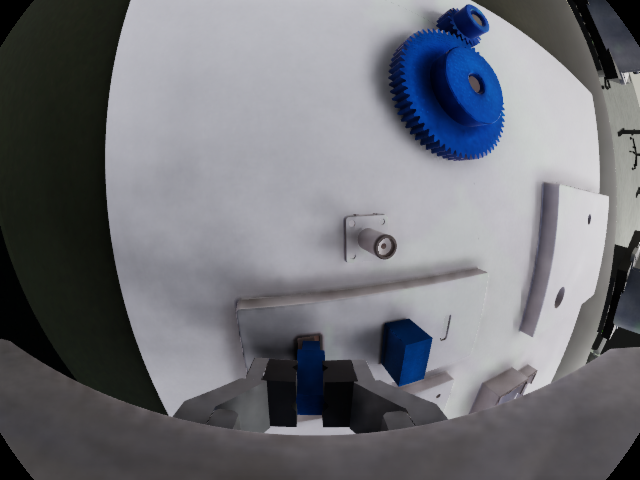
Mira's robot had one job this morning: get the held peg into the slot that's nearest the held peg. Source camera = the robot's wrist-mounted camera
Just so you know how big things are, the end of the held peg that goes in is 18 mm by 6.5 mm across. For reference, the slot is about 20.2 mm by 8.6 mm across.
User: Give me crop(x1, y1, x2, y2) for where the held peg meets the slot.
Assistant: crop(270, 320, 380, 430)
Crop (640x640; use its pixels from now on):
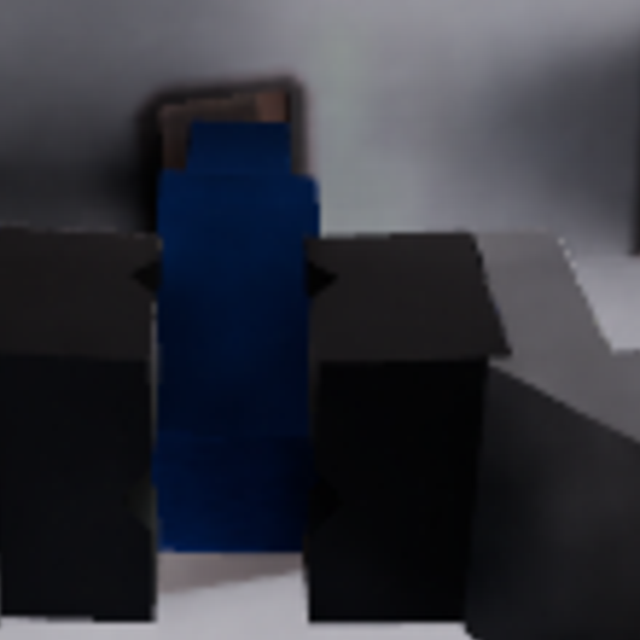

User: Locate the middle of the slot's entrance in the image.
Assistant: [231, 219]

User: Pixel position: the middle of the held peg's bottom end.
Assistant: [238, 230]

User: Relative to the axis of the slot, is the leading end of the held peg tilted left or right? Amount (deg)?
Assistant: Right, 10°

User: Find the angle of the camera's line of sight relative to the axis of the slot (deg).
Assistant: 39°

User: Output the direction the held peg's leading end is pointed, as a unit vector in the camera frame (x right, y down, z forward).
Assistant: [-0.03, -0.14, 0.99]

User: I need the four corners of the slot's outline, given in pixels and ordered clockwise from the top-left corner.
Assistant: [158, 106], [289, 89], [296, 317], [178, 335]

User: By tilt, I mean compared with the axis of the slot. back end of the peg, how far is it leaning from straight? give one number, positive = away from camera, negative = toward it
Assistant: -6°

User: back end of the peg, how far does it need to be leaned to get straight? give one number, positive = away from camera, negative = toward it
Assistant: +6°

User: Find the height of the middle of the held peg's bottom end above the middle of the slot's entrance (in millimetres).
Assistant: 1.2 mm

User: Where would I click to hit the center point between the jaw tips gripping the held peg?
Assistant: [231, 322]

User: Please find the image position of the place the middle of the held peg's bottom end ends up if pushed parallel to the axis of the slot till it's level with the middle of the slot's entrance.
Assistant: [235, 219]
